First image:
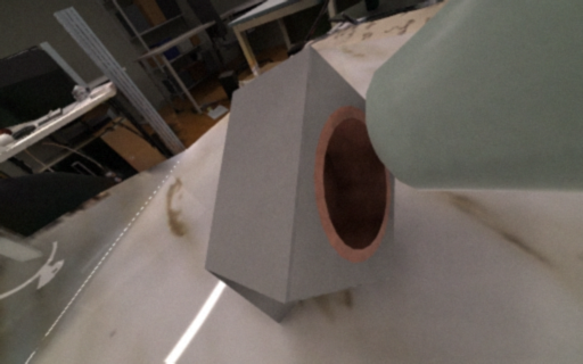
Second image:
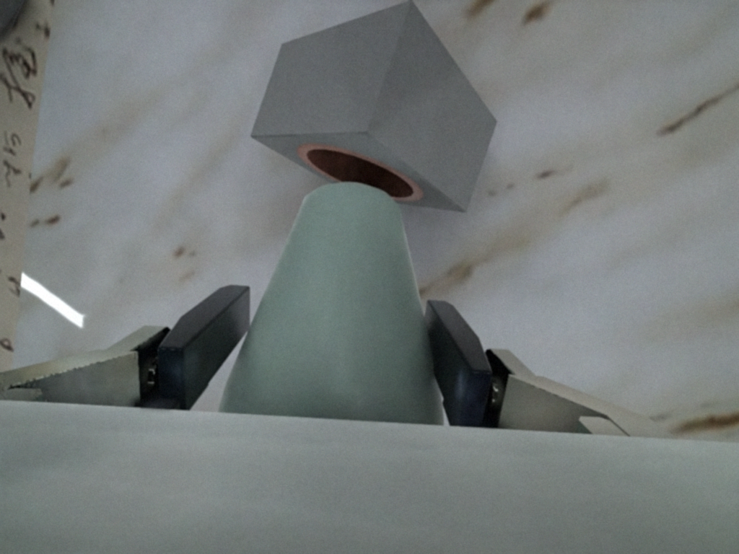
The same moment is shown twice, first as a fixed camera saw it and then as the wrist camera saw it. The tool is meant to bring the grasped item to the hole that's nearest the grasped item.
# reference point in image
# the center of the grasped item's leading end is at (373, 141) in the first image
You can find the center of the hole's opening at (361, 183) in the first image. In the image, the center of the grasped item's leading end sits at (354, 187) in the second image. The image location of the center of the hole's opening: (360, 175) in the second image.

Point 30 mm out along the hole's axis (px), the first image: (473, 176)
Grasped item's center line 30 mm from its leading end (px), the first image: (507, 88)
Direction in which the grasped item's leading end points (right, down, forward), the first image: [-0.77, 0.29, 0.56]
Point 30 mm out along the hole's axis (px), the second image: (335, 247)
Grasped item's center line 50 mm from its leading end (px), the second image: (340, 328)
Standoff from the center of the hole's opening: 0.82 cm
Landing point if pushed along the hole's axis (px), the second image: (361, 165)
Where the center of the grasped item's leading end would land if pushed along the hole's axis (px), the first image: (348, 145)
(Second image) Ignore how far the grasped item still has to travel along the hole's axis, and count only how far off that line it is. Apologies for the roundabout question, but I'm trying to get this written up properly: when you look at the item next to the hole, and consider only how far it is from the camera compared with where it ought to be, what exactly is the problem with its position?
It's too close to the camera
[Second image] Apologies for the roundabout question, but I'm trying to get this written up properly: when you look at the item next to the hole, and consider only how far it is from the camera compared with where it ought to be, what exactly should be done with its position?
Move it farther from the camera
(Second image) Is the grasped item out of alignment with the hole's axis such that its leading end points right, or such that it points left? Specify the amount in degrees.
Left, 13 degrees
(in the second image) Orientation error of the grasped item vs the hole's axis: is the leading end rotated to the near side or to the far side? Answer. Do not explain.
Far side
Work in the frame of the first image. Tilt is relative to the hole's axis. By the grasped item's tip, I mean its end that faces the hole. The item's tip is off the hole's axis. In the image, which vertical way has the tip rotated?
Down
